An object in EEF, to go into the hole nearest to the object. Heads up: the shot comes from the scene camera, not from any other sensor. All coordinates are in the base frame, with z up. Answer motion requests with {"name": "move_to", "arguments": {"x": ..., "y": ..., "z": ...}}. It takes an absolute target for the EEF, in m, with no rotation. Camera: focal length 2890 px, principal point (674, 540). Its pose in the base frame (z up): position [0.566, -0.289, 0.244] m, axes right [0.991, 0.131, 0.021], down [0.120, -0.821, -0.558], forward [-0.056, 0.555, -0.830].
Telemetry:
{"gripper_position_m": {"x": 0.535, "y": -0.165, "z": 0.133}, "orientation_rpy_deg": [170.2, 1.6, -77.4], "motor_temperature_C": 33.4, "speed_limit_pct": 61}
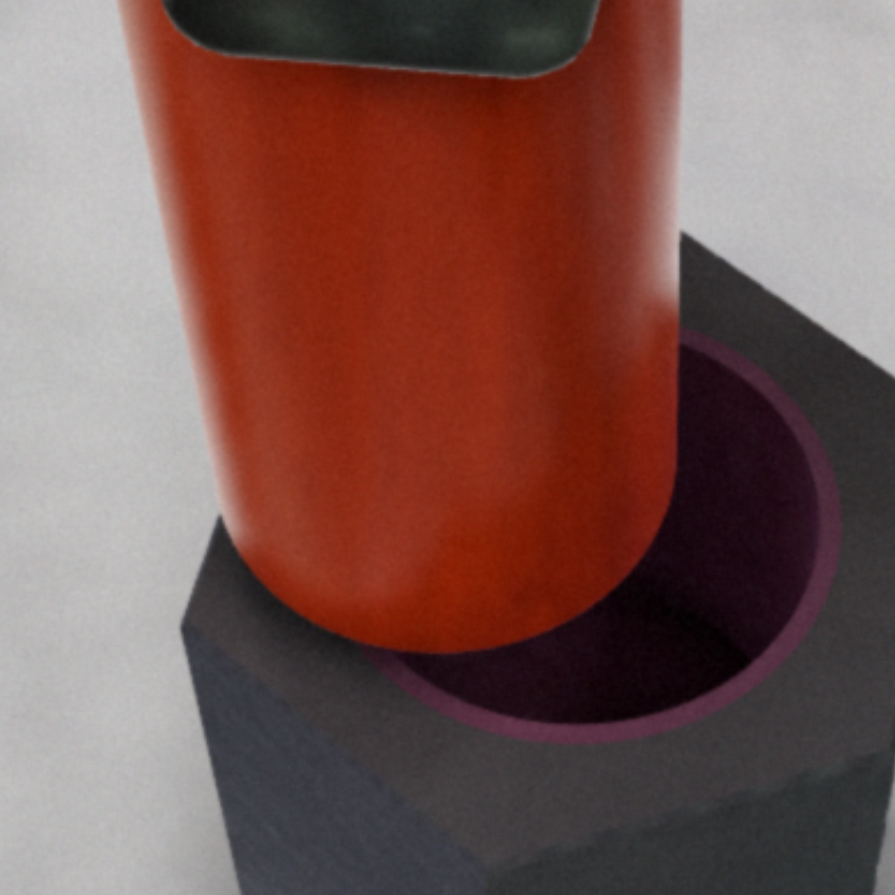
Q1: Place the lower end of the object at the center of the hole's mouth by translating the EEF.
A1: {"name": "move_to", "arguments": {"x": 0.545, "y": -0.166, "z": 0.130}}
